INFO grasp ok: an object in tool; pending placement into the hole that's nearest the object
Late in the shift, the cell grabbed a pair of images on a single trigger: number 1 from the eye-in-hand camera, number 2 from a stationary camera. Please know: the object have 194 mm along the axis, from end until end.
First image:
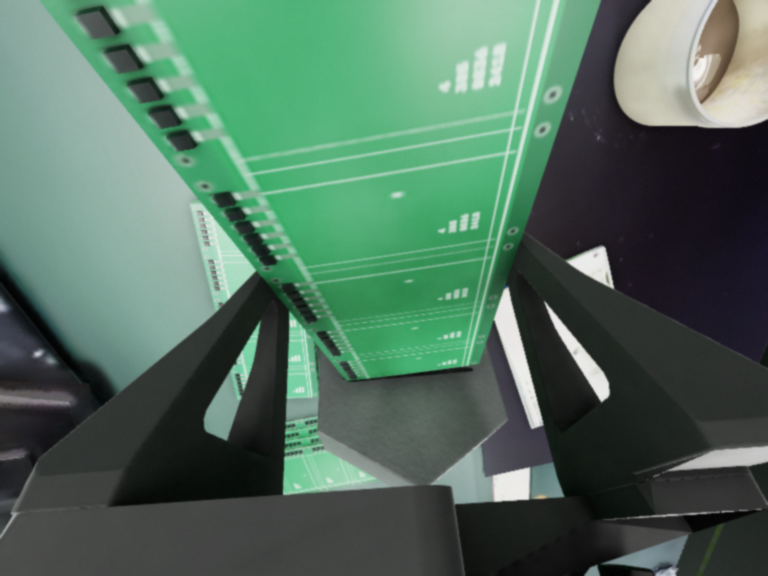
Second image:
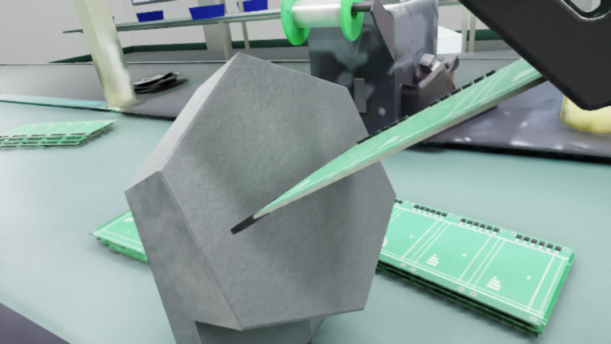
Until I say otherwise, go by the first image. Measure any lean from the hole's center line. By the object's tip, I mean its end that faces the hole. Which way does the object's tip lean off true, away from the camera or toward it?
Away

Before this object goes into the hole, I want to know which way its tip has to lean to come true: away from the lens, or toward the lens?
Toward the lens

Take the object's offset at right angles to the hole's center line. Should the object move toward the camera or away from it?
away

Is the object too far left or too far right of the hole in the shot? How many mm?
Right, 2 mm

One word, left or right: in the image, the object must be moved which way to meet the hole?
left

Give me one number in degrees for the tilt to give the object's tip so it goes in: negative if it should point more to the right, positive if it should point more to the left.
+8°

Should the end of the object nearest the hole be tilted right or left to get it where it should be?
left
